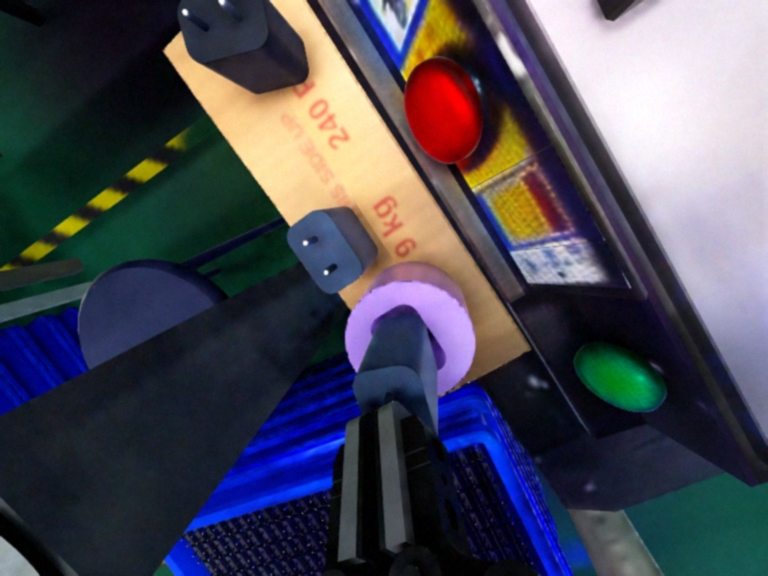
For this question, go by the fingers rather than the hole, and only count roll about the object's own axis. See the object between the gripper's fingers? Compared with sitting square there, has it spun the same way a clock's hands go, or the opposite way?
It has spun the same way as a clock's hands, by 16°.
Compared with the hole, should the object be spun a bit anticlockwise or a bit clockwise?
anticlockwise
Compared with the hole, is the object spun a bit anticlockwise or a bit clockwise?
clockwise
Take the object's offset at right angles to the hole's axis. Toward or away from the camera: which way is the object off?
Away from the camera
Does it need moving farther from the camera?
No.
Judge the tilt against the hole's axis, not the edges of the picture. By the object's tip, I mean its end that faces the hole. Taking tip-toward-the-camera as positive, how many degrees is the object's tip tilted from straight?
2 degrees
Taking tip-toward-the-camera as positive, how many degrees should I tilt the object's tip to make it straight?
-2 degrees
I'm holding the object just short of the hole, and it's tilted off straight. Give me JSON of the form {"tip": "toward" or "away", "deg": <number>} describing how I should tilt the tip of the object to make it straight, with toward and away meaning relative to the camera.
{"tip": "away", "deg": 2}
